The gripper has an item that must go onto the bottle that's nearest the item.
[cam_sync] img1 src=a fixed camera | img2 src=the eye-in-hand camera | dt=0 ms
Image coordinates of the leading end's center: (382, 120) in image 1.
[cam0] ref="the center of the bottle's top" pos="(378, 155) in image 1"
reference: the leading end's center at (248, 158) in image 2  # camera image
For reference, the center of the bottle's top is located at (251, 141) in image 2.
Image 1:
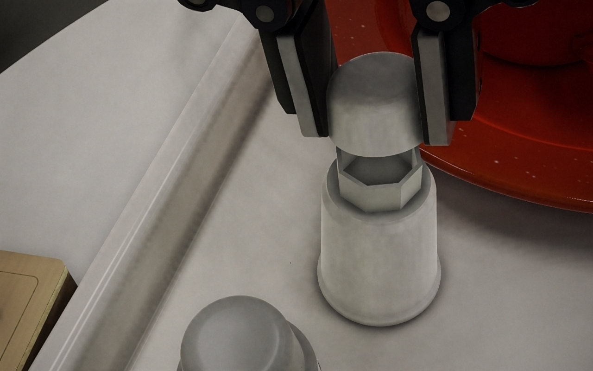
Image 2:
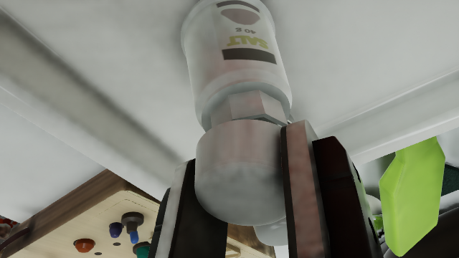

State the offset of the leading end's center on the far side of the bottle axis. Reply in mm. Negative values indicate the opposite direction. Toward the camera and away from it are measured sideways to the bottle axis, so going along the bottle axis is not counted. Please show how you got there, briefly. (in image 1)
Image 1: leading end at (382, 120), bottle at (378, 155)
Image 2: leading end at (248, 158), bottle at (251, 141)
Let g be the gap along the axis, d the offset away from image 1's camera, and s the offset to the right in image 1
s ≈ 1.1 mm
In image 1 it looks 10.1 mm out along the axis: 0.64 g + 0.77 d = 10.1
In image 2 it looks 4.6 mm out along the axis: 0.77 g - 0.53 d - 0.36 s = 4.6
Solving: g = 9.9 mm, d = 4.9 mm
Answer: 4.9
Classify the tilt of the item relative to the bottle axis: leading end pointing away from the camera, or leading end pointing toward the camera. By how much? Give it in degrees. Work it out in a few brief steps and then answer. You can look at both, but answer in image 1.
If it were straight, the item would be seen about 43° from end-on
It's seen about 52° from end-on
Its back end leans 52 - 43 = 9° away from the camera, so its leading end points toward the camera
Answer: 9° toward
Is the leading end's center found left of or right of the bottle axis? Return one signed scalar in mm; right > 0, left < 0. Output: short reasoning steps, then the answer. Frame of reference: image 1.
Leading end at (382, 120), bottle at (378, 155)
Gap along the axis ≈ 9.8 mm
Pushed straight on, it lands at (381, 142)
Its miss has a component of 3.5 px right
Scale that way ≈ 3.36 px/mm
Offset = 3.5 / 3.36 = 1.0 mm
Answer: 1.0
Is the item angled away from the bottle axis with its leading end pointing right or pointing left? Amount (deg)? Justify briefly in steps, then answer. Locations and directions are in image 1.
Leading end at (382, 120)
10 mm back along its center line: (377, 92)
If it were straight, that would be at (382, 96)
The difference has a component of 4.3 px left
At about 3.57 px/mm, that's 4.3 / 3.57 = 1.2 mm
Its back end leans asin(1.2 / 10) = 7° that way, so its leading end points right
Answer: 7° right
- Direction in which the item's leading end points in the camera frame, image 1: [0.19, 0.73, 0.66]
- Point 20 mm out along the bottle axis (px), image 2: (263, 193)
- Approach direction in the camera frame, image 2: [-0.12, -0.73, 0.68]
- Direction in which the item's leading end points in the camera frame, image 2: [0.08, -0.71, 0.70]
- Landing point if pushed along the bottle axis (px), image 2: (243, 134)
